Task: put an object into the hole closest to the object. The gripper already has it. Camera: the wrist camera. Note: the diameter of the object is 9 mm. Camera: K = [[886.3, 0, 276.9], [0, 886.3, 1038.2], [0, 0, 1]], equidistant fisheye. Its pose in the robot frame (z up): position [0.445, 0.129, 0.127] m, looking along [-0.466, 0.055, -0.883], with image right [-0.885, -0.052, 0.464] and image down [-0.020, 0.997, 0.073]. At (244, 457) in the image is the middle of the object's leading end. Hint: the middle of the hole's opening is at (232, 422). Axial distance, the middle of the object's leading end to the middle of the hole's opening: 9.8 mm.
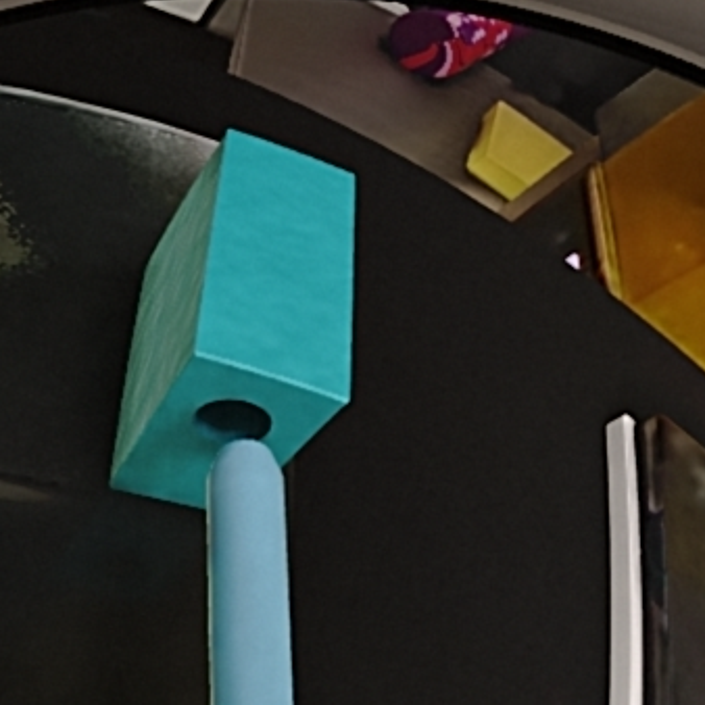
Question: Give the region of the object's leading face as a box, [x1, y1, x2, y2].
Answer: [212, 437, 275, 476]

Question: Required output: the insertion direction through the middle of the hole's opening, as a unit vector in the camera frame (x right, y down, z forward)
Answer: [0.05, -1.00, -0.06]

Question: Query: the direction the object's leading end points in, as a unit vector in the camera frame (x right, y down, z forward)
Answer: [-0.04, -1.00, 0.05]

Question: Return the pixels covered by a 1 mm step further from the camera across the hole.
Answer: 4.2

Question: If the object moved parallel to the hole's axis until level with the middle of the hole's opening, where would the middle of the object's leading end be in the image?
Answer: (249, 398)

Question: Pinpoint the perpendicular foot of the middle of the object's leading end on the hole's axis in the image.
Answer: (226, 480)

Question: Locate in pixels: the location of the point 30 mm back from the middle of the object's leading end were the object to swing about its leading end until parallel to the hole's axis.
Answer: (227, 673)

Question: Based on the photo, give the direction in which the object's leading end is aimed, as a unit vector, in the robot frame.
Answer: [0.03, -0.99, -0.13]

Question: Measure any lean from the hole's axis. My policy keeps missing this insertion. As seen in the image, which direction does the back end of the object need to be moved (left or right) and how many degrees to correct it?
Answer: Left, 5 degrees

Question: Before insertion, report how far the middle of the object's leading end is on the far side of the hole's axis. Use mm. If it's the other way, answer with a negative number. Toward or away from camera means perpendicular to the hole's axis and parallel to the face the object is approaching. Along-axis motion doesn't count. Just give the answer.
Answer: -6

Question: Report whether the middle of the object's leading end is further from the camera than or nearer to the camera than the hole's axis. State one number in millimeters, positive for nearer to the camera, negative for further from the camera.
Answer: 6

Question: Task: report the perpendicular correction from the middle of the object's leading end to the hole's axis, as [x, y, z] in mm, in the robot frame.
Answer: [-0.5, 0.0, -6.1]

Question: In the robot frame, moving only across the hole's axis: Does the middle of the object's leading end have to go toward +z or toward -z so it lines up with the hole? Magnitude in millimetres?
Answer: -z, 6 mm

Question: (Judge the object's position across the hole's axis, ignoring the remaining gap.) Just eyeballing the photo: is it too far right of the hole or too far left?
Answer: It's too far right.

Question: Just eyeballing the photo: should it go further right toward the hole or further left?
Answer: It should go further left.

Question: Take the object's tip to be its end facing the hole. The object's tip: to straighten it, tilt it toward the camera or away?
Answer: Toward, by 6°.

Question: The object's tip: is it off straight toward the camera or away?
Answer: Away, by 6°.
